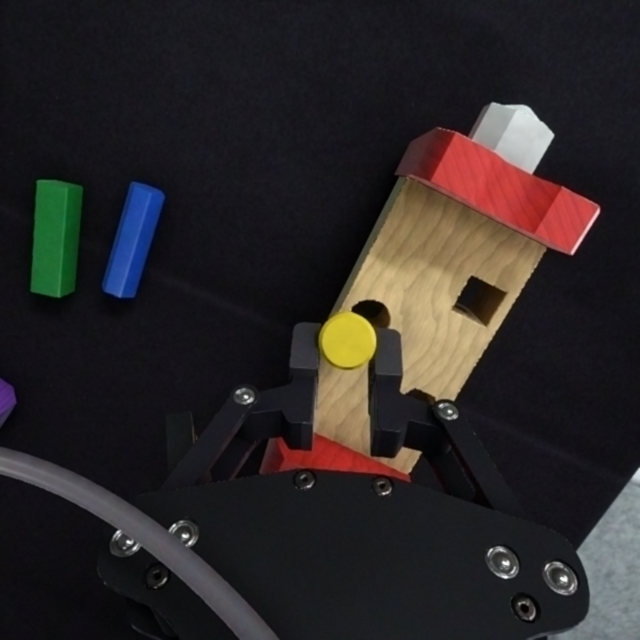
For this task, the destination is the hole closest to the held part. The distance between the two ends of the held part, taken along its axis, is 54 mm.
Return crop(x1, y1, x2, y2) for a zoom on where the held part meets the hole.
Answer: crop(250, 250, 430, 430)
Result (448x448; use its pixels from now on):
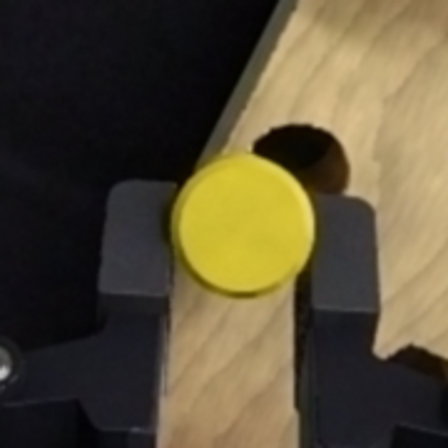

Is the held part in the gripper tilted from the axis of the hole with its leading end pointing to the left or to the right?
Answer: left

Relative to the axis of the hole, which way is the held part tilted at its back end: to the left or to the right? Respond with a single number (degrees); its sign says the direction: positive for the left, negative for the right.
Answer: -2.1

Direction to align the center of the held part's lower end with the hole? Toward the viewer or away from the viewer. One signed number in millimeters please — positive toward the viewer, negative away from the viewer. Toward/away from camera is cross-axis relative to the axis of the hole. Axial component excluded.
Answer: 1.8

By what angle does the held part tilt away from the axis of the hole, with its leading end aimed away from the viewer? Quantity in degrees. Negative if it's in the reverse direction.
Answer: 14.2

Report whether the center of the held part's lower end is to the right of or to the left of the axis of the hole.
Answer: left

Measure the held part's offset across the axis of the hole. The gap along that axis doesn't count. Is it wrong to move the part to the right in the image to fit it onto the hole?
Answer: No
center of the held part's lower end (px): (235, 203)
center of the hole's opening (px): (296, 173)
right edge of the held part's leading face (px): (287, 200)
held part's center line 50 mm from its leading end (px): (241, 226)
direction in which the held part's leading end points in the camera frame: [0.03, -0.03, 1.00]
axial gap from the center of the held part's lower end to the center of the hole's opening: 7.8 mm
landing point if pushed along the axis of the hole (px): (235, 188)
